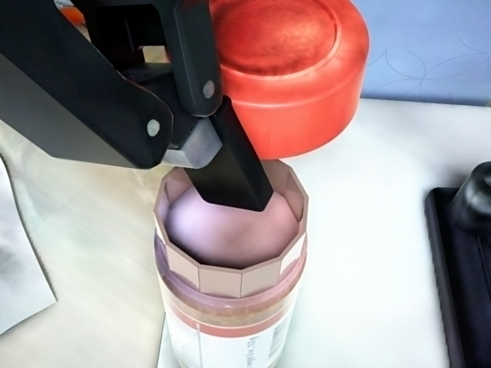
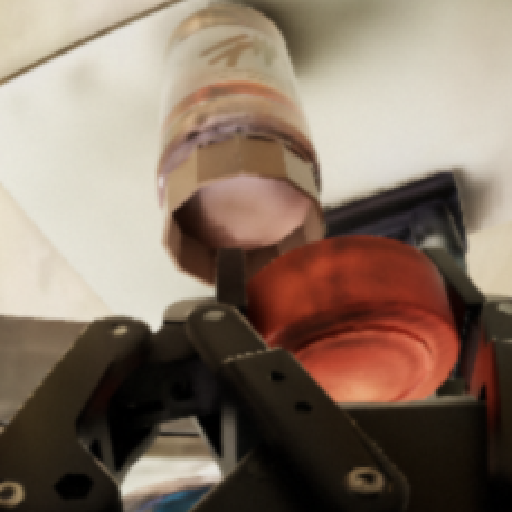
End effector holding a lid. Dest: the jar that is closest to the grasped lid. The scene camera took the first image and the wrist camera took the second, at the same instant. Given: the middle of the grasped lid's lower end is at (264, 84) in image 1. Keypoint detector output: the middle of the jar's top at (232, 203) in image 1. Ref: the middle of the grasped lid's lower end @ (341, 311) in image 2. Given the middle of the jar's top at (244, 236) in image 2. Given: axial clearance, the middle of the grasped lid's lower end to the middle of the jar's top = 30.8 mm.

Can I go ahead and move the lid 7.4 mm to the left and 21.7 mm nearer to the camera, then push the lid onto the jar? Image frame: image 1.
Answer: Yes. It's already straight, so go ahead.
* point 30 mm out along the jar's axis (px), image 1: (234, 141)
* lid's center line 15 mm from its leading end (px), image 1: (265, 44)
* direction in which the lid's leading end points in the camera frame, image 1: [0.00, 0.57, 0.82]
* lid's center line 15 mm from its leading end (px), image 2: (350, 358)
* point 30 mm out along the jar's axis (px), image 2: (253, 317)
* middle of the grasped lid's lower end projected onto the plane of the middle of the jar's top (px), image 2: (322, 230)
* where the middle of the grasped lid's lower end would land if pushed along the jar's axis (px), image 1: (258, 151)
